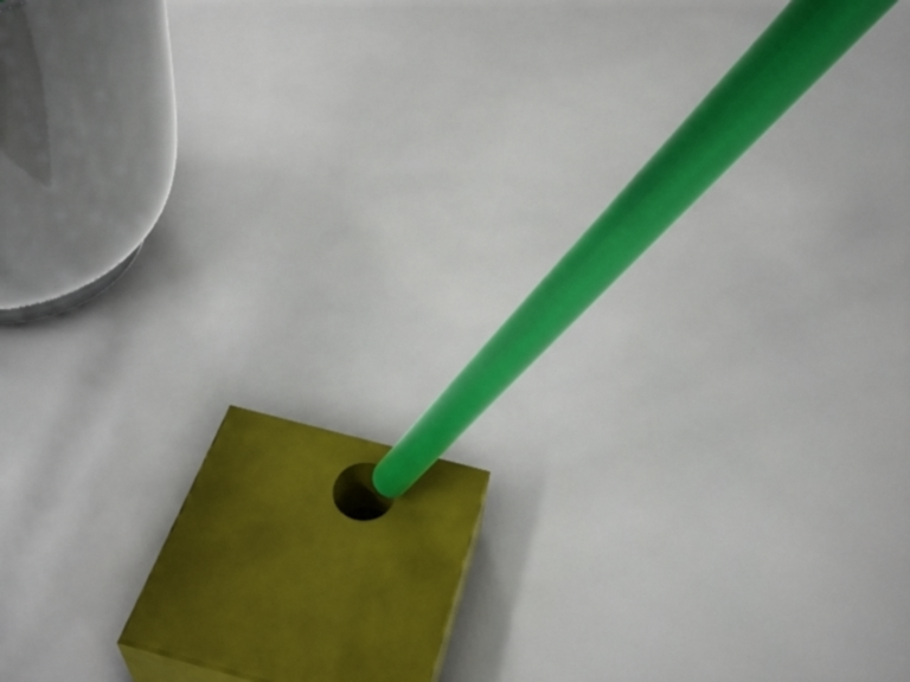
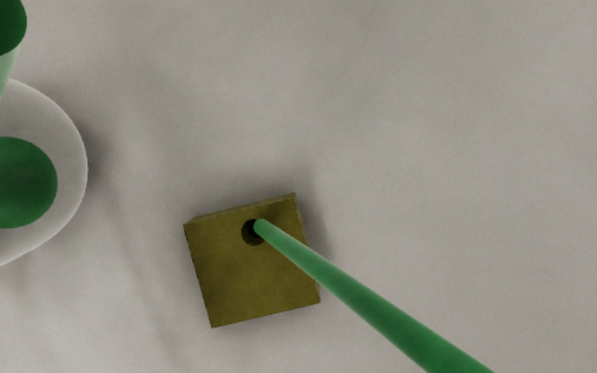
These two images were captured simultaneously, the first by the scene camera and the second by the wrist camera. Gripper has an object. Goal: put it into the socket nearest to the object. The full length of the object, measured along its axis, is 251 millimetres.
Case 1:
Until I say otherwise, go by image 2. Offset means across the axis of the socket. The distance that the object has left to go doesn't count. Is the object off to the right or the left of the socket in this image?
The right
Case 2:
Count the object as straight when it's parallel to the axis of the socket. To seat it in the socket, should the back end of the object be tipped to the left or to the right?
left
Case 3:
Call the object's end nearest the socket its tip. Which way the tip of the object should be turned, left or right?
It should be turned to the right.
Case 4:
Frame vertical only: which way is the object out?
Toward the top
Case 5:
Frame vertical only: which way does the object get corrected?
Toward the bottom
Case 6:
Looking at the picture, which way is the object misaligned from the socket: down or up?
Up
